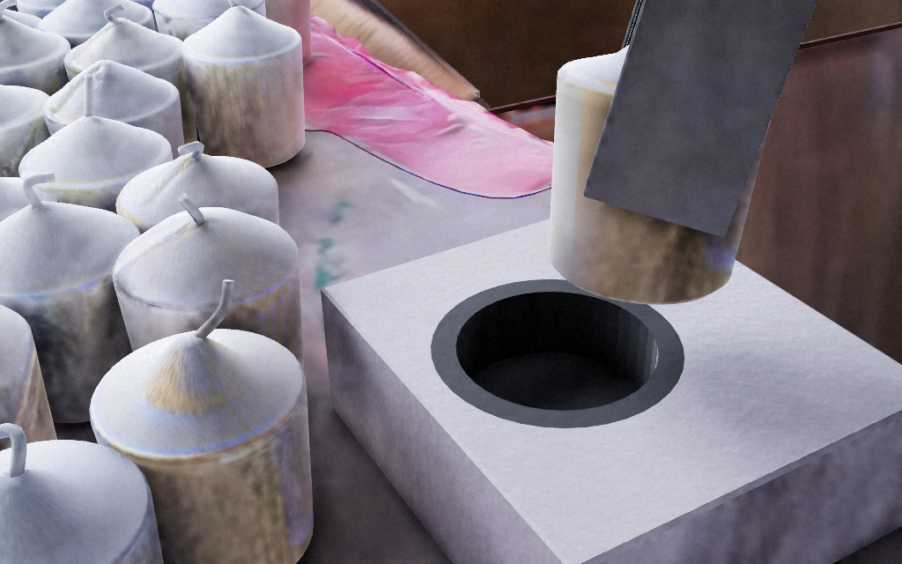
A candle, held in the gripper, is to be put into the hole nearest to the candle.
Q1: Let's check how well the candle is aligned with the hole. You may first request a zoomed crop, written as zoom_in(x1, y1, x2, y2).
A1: zoom_in(330, 10, 850, 530)
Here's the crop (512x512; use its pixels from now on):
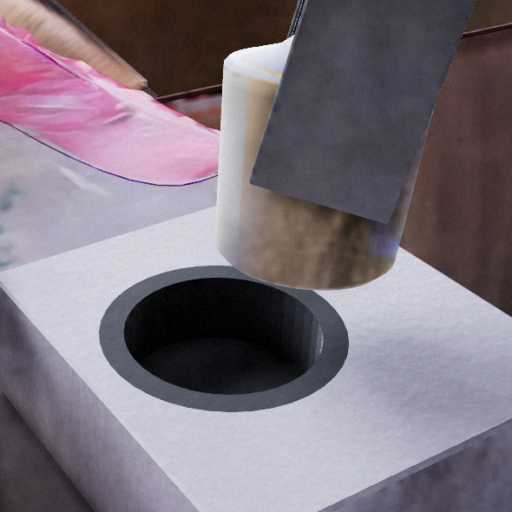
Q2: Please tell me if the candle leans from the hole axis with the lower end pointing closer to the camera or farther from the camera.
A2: Closer
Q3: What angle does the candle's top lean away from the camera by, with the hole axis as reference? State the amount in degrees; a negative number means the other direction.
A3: 10
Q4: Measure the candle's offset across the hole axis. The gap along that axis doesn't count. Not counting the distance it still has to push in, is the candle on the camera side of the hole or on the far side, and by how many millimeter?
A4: On the far side, 3 mm.
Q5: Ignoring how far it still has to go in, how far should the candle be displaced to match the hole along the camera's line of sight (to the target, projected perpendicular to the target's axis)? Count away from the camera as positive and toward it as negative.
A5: -3 mm
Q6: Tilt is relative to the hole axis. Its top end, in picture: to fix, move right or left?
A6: left
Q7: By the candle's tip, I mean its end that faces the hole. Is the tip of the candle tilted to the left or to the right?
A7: The tip is tilted to the left.
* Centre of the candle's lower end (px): (302, 258)
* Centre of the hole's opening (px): (222, 331)
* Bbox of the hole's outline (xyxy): [124, 277, 322, 394]
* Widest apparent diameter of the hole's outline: 199 px
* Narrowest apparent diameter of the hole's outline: 116 px
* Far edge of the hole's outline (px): (229, 277)
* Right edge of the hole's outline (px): (323, 339)
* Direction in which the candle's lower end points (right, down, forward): [-0.04, 0.92, 0.39]
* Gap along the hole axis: 16 mm
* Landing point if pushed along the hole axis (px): (296, 327)
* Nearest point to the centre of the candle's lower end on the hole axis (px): (225, 261)
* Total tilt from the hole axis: 10°
